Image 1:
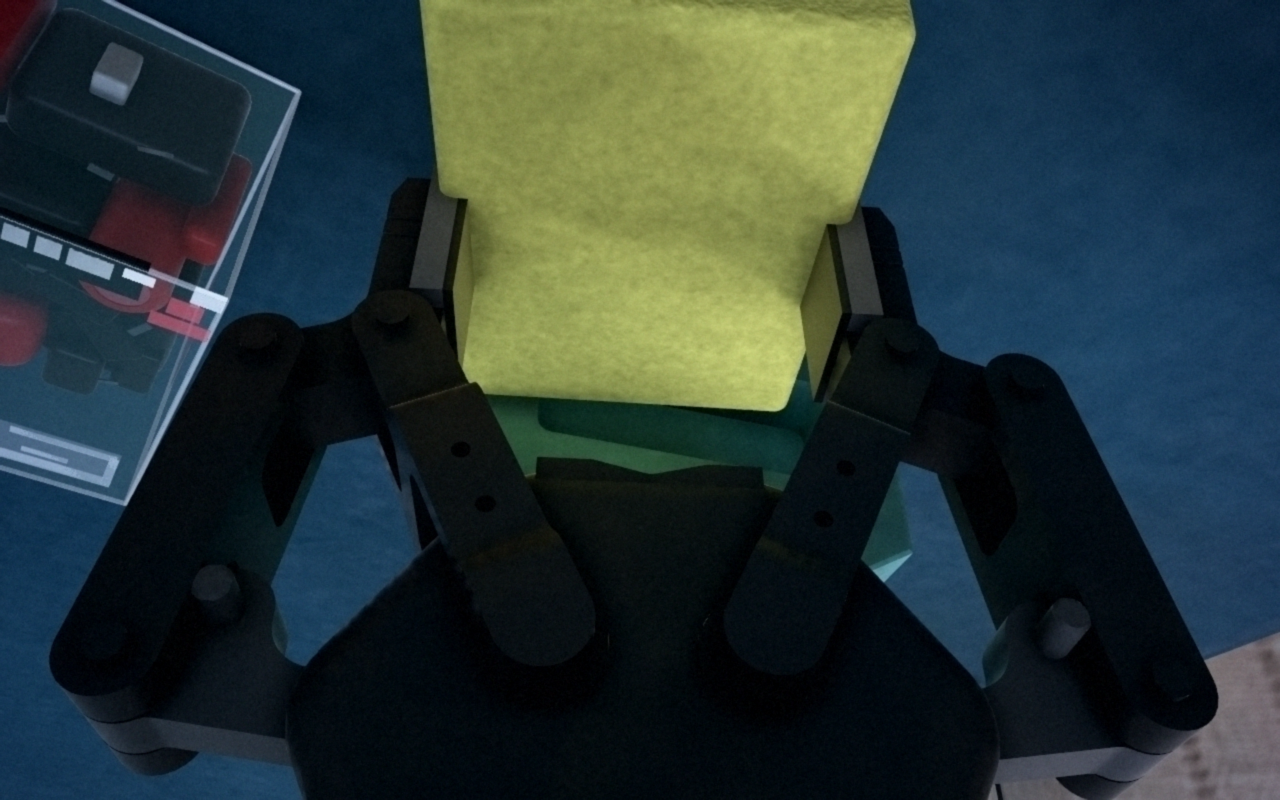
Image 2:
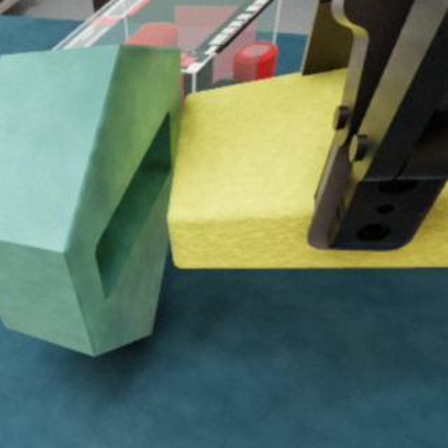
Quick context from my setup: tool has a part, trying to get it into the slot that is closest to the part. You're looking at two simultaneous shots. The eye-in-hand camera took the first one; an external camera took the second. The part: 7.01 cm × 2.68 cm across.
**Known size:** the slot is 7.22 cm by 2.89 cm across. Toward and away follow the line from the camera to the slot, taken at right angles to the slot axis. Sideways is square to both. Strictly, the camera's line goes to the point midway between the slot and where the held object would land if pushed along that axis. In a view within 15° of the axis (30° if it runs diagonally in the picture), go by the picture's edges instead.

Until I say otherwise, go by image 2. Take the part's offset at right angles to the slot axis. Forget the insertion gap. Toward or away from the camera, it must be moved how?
Toward the camera
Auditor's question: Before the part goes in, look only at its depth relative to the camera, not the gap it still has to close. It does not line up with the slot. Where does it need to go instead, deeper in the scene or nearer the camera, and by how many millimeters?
Nearer the camera, 16 mm
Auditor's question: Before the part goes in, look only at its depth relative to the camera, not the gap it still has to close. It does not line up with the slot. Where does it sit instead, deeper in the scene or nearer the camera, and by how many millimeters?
Deeper in the scene, 16 mm
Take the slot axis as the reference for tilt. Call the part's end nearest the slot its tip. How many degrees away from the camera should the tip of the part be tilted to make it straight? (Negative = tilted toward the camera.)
6°
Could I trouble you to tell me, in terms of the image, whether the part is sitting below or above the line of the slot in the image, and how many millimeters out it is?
Above, 11 mm
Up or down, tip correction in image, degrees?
Up 11°
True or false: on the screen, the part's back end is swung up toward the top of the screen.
True
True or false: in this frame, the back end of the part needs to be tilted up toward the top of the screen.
False
